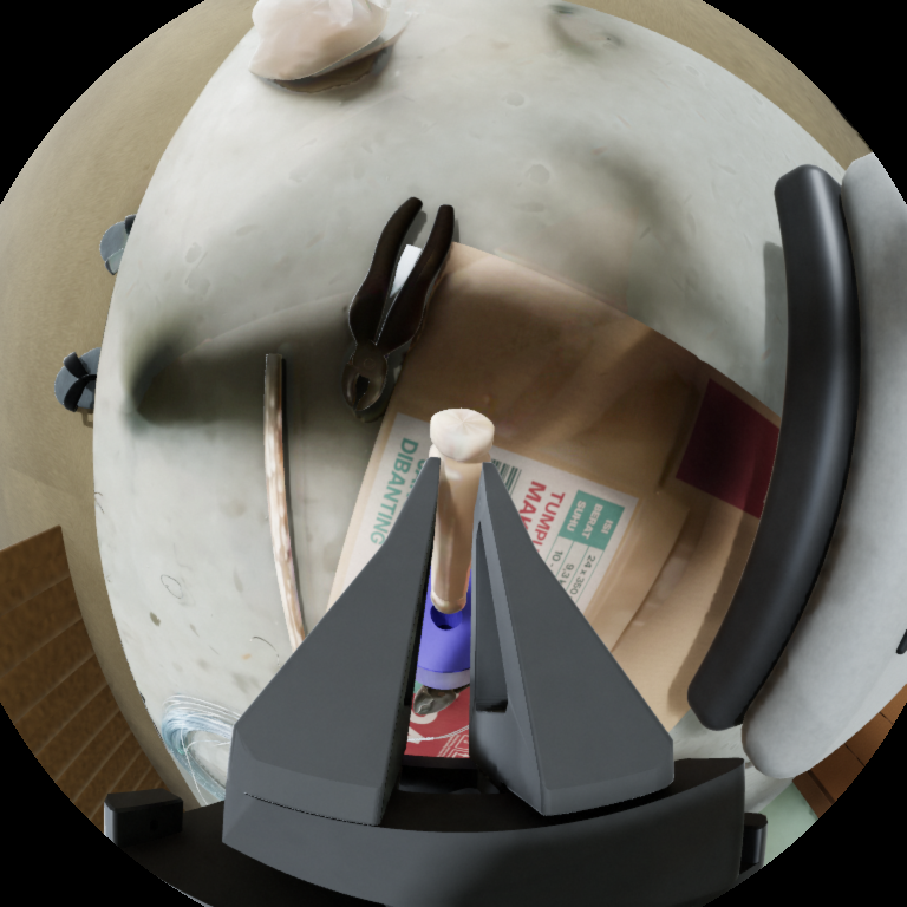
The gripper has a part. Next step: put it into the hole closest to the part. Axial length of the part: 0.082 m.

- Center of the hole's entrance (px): (446, 614)
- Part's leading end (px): (448, 599)
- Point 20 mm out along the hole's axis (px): (447, 599)
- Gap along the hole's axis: 32.3 mm
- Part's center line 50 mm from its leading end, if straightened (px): (452, 532)
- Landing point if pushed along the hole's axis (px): (446, 624)

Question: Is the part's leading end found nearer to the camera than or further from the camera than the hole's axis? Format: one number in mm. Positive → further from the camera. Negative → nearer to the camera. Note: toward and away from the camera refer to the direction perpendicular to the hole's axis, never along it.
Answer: -5.1

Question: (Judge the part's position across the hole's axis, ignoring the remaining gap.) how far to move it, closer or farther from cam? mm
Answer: farther, 5.1 mm

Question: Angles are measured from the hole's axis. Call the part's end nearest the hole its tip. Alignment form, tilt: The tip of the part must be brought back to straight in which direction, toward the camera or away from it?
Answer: The tip must be brought back 9° away from the camera.

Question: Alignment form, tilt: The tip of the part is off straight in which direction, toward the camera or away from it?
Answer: The tip is off straight by 9° toward the camera.

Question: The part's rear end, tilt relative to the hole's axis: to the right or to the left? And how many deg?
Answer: Right, 1°
